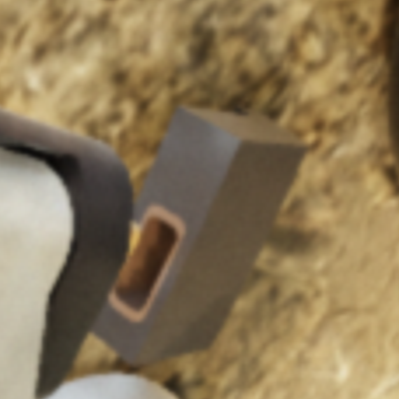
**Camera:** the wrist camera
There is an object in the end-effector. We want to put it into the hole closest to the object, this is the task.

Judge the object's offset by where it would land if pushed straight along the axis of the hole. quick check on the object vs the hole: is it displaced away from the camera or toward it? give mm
away from the camera, 2.6 mm
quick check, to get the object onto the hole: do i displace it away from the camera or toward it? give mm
toward the camera, 2.6 mm
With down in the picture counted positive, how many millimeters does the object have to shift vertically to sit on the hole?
3.2 mm
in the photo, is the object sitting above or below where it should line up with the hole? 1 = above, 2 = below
1
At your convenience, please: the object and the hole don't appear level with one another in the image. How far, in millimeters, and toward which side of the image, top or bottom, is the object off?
Toward the top, 3.2 mm
